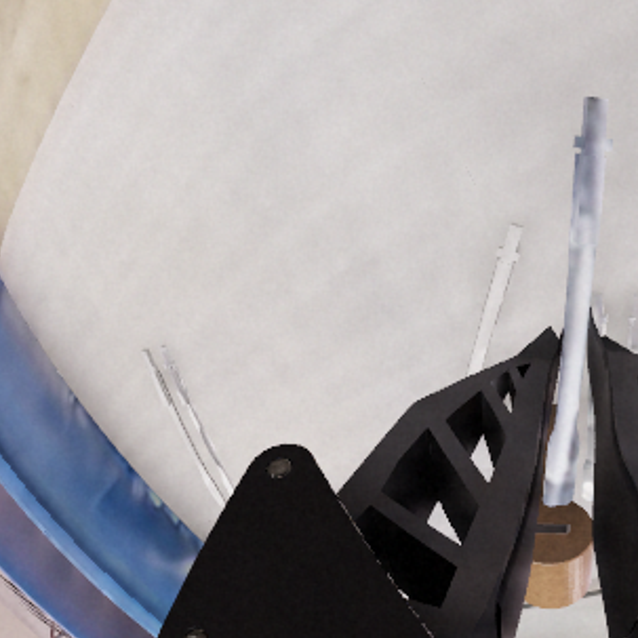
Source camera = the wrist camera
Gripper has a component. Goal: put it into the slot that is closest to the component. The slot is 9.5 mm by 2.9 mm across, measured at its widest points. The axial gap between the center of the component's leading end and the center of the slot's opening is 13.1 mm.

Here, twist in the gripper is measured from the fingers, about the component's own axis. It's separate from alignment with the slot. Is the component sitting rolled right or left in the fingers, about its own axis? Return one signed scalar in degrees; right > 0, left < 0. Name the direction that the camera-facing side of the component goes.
14.7
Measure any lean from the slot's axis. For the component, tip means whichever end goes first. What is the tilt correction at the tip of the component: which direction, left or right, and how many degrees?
Right, 5.6°
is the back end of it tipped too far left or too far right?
right
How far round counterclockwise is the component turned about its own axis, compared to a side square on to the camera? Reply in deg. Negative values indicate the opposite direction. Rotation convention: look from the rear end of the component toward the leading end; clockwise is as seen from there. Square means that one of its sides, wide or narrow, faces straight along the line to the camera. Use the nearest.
17.6
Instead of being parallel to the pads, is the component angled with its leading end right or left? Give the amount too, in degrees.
0.0°
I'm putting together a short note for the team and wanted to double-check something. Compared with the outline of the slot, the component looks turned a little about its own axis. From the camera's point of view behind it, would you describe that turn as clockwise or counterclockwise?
Counterclockwise
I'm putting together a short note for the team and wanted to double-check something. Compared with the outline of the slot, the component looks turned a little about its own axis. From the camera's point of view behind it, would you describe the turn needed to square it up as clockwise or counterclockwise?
Clockwise
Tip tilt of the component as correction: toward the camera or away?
As correction, the tip should be tilted 6.2° away from the camera.
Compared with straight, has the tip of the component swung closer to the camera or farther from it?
closer
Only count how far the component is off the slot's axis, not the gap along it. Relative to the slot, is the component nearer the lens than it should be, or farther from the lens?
Nearer
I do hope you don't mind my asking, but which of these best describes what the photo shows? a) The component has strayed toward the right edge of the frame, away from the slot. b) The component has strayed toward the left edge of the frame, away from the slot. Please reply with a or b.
a
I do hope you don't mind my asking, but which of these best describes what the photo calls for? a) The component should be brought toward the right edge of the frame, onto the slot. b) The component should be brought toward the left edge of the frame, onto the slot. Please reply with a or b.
b
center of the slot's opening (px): (550, 528)
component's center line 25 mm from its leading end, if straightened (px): (556, 427)
